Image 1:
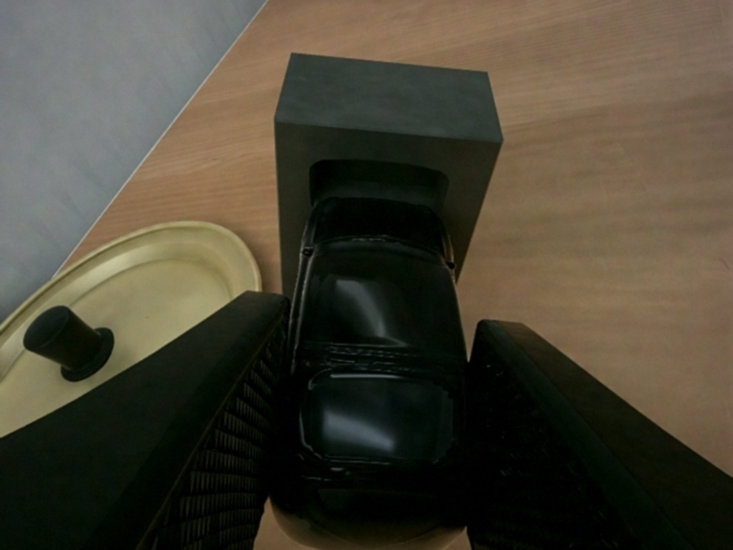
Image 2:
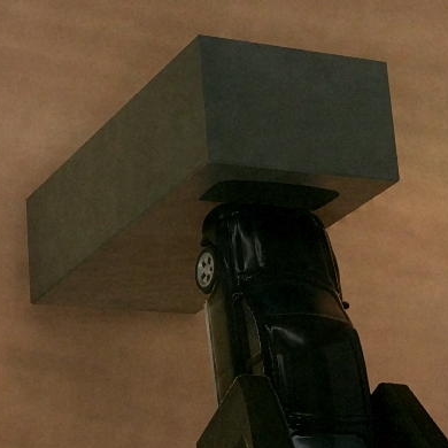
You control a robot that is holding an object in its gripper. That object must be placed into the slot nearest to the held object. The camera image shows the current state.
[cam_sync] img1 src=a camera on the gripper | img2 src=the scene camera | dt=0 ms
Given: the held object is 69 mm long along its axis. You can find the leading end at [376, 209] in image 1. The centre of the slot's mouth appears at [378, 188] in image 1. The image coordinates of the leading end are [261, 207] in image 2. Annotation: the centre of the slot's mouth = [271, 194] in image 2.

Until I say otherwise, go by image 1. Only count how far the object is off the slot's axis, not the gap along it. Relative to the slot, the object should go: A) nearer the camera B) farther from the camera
A
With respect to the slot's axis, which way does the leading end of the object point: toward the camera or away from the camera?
away
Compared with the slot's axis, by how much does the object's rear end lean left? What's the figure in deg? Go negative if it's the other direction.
0
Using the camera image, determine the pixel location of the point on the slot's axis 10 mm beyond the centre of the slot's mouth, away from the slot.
[377, 221]
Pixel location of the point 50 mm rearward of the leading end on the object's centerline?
[372, 413]
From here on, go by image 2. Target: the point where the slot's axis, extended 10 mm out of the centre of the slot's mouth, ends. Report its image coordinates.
[275, 241]
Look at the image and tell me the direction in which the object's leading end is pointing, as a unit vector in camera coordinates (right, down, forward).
[-0.13, -0.91, 0.38]
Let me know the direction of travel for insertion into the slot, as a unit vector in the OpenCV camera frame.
[-0.09, -0.95, 0.31]
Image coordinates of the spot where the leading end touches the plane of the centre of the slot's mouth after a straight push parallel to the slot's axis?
[261, 203]
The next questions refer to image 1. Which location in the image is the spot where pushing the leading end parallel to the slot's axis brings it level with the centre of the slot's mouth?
[376, 207]
